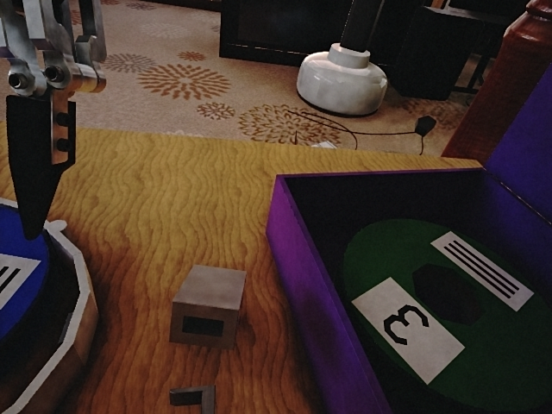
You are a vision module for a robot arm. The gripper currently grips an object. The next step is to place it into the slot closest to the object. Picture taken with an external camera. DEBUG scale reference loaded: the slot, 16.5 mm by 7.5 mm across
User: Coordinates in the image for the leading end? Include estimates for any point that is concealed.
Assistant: [192, 392]
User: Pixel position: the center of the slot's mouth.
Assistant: [202, 326]
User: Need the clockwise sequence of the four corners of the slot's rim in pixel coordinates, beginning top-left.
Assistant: [183, 315], [223, 321], [221, 337], [182, 332]
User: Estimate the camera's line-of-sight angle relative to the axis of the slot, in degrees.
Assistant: 34
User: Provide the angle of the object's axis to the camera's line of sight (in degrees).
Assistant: 42
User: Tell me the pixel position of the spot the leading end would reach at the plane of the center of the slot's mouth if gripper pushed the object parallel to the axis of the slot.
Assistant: [211, 332]
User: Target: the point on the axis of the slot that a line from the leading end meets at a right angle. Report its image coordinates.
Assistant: [181, 384]
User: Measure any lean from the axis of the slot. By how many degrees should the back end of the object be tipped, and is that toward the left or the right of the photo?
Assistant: 9°, toward the left.
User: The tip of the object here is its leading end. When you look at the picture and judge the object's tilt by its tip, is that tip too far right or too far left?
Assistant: The tip is too far left.
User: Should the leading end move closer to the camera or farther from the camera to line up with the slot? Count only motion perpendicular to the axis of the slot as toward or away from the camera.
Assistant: Closer
